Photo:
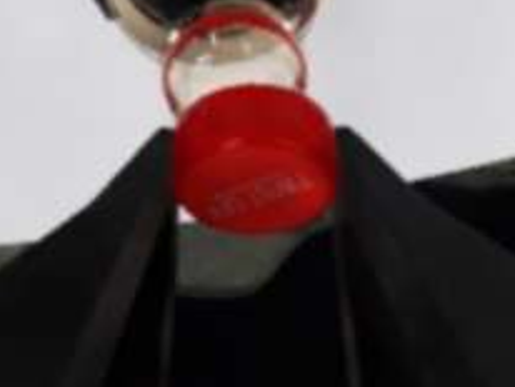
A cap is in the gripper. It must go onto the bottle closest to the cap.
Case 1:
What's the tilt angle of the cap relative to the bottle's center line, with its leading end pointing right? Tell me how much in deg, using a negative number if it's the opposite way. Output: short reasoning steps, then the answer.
Leading end at (254, 139)
10 mm back along its center line: (255, 182)
If it were straight, that would be at (260, 176)
The difference has a component of 6.4 px left
At about 5.77 px/mm, that's 6.4 / 5.77 = 1.1 mm
Its tail end leans asin(1.1 / 10) = 6° that way, so its leading end points right
Answer: 6
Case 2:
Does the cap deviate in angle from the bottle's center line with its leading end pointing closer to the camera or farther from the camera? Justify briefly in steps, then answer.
If it were straight, the cap would be seen about 41° from end-on
It's seen about 49° from end-on
Its tail end leans 49 - 41 = 8° farther from the camera, so its leading end points closer to the camera
Answer: closer
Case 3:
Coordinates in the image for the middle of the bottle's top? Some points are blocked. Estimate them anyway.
(240, 118)
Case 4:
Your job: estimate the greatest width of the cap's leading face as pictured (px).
160
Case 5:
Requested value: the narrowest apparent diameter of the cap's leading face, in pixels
106
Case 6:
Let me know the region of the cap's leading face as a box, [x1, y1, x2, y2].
[174, 81, 334, 187]
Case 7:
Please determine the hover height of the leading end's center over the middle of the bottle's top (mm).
6.6
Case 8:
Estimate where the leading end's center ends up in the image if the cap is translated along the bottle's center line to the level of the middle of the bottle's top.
(250, 117)
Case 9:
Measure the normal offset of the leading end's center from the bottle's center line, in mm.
1.9
